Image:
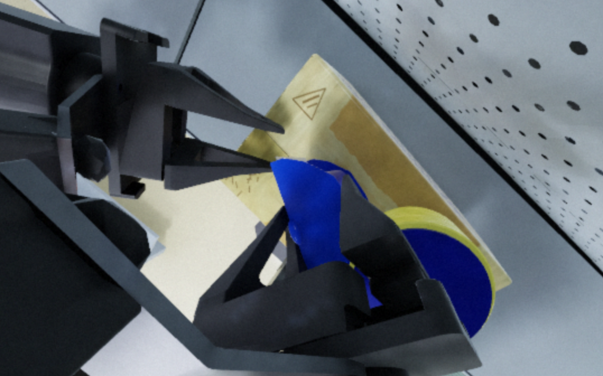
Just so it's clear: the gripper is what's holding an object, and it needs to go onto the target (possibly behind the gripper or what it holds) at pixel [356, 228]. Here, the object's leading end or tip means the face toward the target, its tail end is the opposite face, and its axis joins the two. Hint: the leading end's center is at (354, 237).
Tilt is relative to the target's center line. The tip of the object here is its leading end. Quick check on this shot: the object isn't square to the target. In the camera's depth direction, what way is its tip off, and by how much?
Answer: Away from the camera, 9.5°
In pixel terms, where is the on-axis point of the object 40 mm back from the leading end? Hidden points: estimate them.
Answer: (345, 255)
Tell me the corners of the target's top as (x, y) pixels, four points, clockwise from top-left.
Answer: (315, 53), (513, 284), (383, 344), (215, 177)
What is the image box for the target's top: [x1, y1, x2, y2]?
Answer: [215, 53, 513, 344]
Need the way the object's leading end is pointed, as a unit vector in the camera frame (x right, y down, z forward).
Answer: [0.22, -0.18, 0.96]
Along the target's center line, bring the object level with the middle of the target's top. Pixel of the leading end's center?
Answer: (357, 228)
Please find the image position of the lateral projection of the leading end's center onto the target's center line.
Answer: (353, 237)
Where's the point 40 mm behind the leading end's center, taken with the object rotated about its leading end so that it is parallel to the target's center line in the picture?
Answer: (346, 264)
